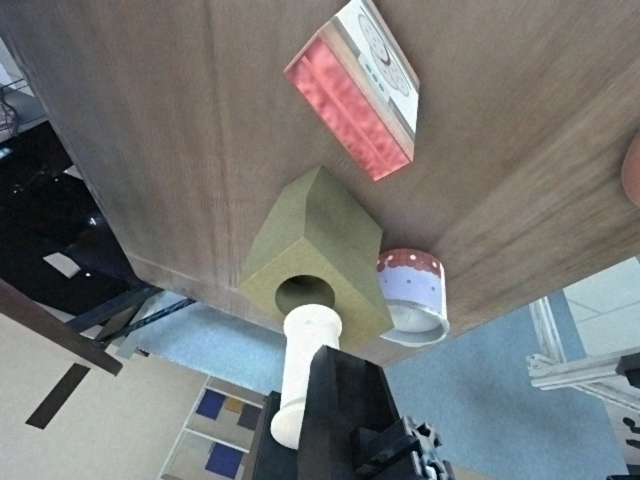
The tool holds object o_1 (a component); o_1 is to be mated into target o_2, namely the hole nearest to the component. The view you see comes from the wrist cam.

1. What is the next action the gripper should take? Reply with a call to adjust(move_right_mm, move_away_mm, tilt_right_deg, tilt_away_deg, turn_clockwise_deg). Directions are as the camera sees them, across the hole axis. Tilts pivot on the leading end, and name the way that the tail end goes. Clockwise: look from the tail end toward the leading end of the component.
adjust(-4.3, -14.1, 0, -1, 0)
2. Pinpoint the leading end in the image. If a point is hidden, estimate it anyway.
(312, 325)
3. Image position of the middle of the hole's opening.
(305, 299)
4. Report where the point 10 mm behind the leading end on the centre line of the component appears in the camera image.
(312, 341)
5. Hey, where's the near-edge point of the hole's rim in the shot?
(305, 274)
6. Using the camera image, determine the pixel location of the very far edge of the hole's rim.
(304, 321)
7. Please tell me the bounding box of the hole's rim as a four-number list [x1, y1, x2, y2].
[274, 275, 335, 321]
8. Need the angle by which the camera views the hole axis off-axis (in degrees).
41°
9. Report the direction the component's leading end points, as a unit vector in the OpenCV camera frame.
[-0.02, -0.49, 0.87]
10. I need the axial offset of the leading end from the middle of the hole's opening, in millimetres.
4 mm
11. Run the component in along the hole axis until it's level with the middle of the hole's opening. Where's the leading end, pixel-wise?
(312, 319)
